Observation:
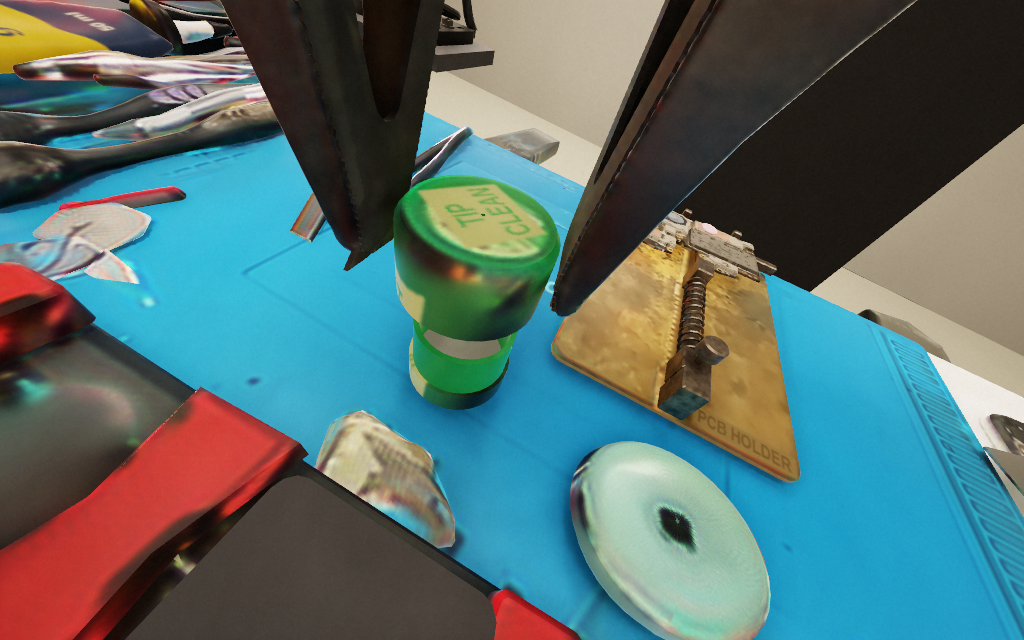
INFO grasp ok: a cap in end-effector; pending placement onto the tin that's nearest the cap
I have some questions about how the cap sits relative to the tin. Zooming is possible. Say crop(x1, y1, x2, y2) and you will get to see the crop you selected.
crop(310, 180, 600, 470)
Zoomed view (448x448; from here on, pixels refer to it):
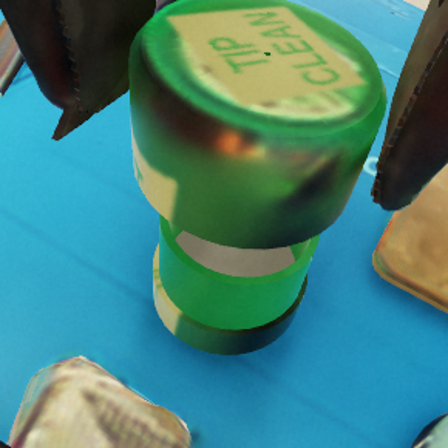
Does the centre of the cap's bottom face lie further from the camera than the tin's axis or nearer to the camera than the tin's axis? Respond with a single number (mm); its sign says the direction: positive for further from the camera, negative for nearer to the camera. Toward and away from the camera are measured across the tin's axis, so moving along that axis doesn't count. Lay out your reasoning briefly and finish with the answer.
Leading end at [247, 160], tin at [242, 217]
Gap along the axis ≈ 15.3 mm
Pushed straight on, it lands at [234, 230]
Its miss has a component of 14.4 px nearer to the camera
Scale that way ≈ 4.73 px/mm
Offset = 14.4 / 4.73 = 3.0 mm
Answer: -3.0
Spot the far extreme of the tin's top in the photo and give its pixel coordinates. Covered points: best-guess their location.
[253, 162]
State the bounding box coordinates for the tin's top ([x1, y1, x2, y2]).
[159, 161, 320, 284]
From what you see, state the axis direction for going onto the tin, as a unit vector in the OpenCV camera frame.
[-0.23, 0.64, 0.73]
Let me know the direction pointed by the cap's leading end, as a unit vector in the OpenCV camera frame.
[-0.23, 0.63, 0.75]
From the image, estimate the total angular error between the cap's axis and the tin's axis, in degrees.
1°
